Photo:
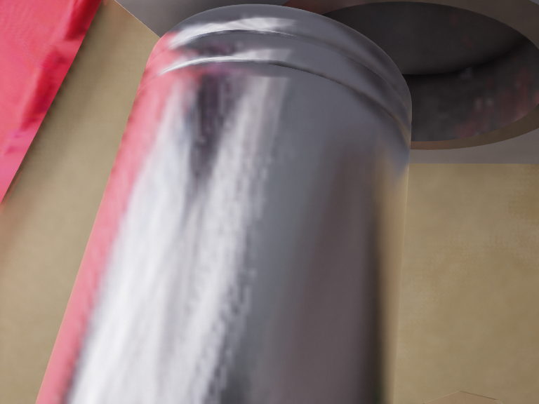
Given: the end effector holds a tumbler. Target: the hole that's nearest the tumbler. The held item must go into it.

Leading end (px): [278, 96]
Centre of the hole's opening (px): [398, 89]
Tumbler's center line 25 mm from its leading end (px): [261, 189]
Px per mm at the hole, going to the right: 3.9
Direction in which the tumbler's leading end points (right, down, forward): [0.17, -0.92, 0.35]
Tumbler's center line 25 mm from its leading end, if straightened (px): [257, 193]
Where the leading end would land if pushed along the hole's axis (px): [287, 58]
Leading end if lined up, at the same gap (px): [392, 127]
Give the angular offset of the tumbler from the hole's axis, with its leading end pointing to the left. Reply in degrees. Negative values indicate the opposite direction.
+3
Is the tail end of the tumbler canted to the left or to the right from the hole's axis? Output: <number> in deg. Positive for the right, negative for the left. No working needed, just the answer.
+3
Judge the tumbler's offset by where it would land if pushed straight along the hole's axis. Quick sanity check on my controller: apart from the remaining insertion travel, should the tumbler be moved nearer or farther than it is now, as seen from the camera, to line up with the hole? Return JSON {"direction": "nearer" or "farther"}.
{"direction": "farther"}
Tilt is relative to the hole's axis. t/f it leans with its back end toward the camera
true
